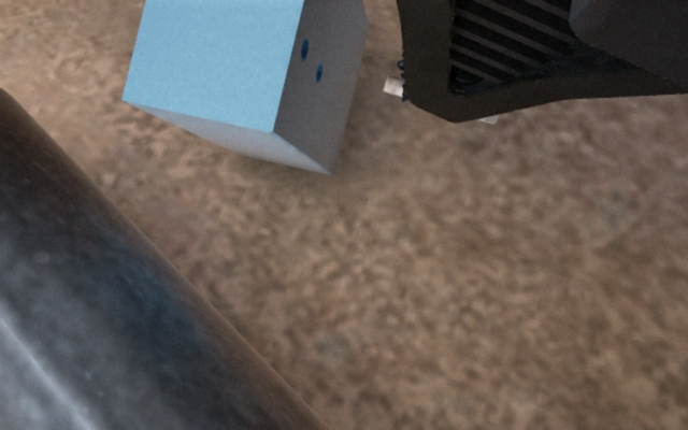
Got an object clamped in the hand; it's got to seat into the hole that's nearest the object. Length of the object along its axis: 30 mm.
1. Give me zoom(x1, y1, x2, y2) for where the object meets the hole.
zoom(290, 20, 420, 150)
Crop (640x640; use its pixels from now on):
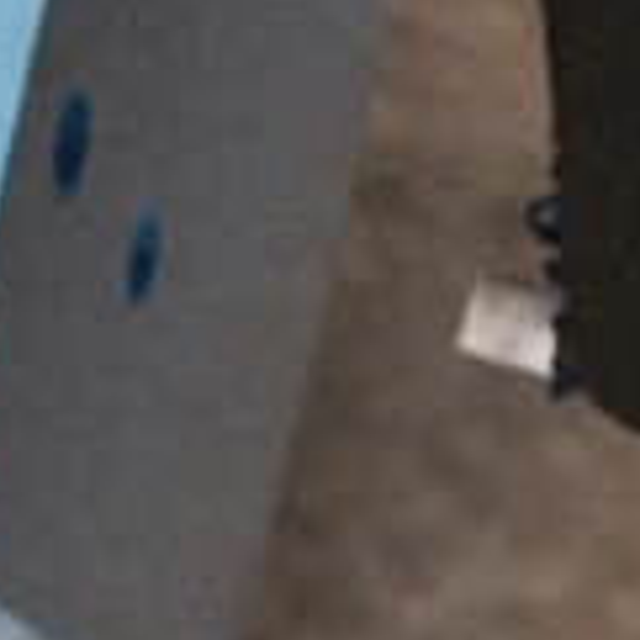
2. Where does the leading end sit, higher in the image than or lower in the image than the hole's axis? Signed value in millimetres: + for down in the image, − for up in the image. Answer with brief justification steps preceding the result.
Leading end at [466, 305], hole at [143, 258]
Gap along the axis ≈ 16.8 mm
Pushed straight in, it lands at [156, 245]
Its miss has a component of 15.5 px up in the image
Scale that way ≈ 19.73 px/mm
Offset = 15.5 / 19.73 = 0.8 mm
So: -0.8
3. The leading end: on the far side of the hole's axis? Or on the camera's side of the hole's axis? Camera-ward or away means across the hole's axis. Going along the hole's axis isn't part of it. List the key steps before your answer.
Leading end at [466, 305], hole at [143, 258]
Gap along the axis ≈ 16.8 mm
Pushed straight in, it lands at [156, 245]
Its miss has a component of 9.8 px away from the camera
Scale that way ≈ 4.68 px/mm
Offset = 9.8 / 4.68 = 2.1 mm
So: far side
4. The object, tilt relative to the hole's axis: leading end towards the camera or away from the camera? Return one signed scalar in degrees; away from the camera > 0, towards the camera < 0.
-7
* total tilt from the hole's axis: 9 deg
